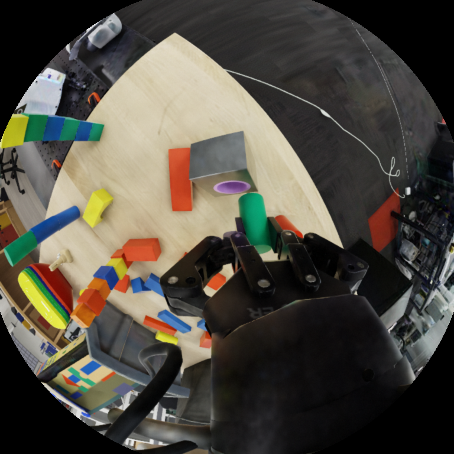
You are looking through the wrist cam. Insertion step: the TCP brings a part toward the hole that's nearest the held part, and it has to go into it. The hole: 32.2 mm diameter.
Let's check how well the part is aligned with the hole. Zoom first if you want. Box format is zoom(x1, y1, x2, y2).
zoom(200, 170, 300, 270)
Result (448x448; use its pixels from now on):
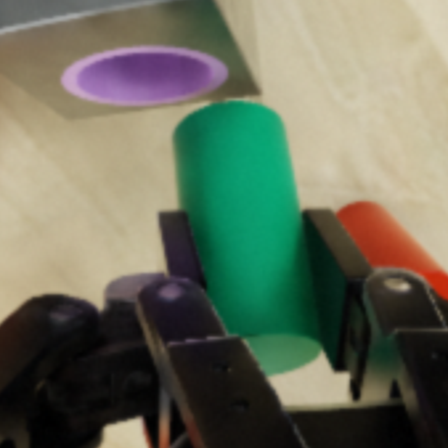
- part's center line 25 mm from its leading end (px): [240, 220]
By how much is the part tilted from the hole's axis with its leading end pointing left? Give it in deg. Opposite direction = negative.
+2.1
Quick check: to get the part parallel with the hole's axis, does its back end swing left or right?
left
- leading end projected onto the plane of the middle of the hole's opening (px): [226, 101]
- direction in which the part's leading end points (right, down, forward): [-0.03, -0.89, 0.46]
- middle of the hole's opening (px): [144, 78]
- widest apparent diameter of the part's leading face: 115 px
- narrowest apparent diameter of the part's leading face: 67 px
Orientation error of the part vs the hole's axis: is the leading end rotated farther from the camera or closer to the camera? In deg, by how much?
20.3° farther
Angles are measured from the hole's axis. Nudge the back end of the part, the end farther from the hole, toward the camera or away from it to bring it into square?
Away from it
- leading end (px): [228, 136]
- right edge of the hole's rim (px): [214, 74]
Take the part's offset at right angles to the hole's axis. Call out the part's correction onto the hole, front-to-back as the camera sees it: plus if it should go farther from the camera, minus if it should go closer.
-19.8 mm
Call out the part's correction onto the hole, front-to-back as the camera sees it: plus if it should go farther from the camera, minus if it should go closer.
-19.8 mm
